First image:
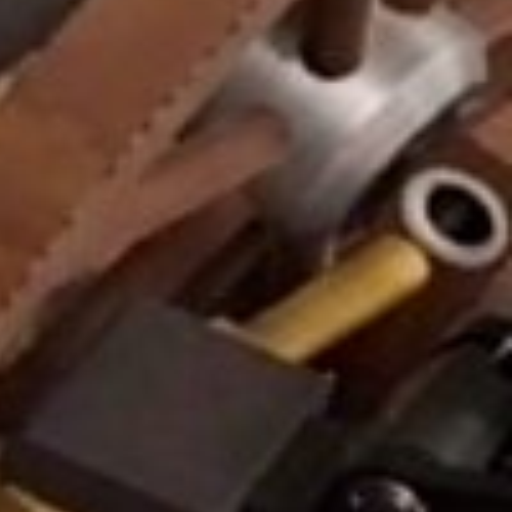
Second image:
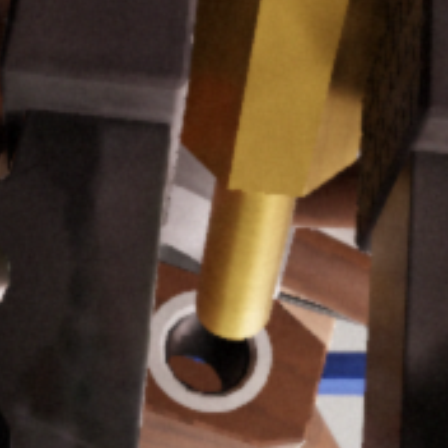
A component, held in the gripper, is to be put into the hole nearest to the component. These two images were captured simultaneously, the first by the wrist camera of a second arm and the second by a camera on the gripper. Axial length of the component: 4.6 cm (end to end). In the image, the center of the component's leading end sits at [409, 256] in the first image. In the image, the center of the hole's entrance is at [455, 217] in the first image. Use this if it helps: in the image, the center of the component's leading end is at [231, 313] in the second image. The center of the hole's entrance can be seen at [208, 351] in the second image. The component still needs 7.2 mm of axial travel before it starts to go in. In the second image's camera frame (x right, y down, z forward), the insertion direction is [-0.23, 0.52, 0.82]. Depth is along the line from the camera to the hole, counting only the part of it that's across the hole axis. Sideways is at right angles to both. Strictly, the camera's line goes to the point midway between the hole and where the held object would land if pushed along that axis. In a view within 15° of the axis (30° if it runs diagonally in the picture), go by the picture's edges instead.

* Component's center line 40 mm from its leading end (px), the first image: [50, 485]
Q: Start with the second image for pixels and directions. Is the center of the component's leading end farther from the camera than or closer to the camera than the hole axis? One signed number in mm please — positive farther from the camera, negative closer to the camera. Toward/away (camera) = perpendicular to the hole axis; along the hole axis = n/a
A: -0.3
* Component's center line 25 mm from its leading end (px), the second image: [279, 68]
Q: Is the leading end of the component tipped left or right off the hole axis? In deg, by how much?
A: Right, 8°
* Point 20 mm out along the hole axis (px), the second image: [272, 219]
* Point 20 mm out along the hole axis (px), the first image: [312, 327]
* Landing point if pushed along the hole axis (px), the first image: [460, 218]
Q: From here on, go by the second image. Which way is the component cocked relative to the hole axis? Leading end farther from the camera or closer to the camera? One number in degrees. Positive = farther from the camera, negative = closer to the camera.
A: -5
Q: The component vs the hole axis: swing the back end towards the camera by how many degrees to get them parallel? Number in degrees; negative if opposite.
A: 5
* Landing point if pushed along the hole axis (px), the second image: [210, 356]
